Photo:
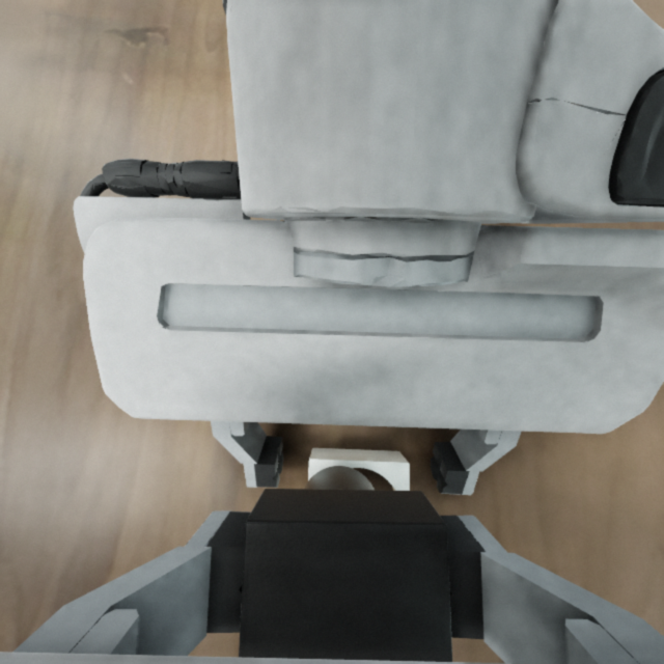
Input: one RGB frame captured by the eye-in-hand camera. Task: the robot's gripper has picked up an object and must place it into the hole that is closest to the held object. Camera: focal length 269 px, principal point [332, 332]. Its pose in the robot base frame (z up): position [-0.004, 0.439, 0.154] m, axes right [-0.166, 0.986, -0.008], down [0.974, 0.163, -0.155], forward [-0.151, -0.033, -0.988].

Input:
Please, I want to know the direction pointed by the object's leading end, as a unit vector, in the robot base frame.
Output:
[-0.02, -0.01, -1.00]
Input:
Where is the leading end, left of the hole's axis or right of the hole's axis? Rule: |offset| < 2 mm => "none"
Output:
left
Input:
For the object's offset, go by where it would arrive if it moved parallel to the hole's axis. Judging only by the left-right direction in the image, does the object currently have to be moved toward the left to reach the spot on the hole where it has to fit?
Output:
No
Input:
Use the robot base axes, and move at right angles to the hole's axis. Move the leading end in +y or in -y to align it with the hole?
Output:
+y
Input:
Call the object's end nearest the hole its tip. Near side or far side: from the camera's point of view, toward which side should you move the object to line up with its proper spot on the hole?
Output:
Far side
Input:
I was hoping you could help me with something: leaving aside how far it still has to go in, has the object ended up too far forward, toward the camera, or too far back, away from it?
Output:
forward
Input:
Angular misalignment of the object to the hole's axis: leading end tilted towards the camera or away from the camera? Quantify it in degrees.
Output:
1 deg towards
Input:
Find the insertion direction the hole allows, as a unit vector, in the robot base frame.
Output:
[0.00, 0.00, -1.00]
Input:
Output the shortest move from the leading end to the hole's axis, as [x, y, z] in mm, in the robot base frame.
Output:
[2.7, 9.5, 0.0]
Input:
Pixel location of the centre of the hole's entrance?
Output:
[358, 515]
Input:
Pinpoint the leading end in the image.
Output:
[338, 507]
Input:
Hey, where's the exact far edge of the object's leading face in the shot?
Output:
[343, 550]
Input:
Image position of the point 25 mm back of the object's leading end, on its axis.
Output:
[340, 542]
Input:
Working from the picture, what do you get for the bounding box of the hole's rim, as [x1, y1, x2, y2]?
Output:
[313, 467, 402, 565]
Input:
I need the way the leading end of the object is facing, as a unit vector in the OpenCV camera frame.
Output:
[0.01, 0.14, 0.99]
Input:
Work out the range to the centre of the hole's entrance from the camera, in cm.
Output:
14.9 cm
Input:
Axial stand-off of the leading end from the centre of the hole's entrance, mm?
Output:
1 mm
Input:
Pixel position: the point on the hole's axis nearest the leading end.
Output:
[358, 517]
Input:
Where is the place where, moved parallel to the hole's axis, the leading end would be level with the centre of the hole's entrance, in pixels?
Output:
[338, 505]
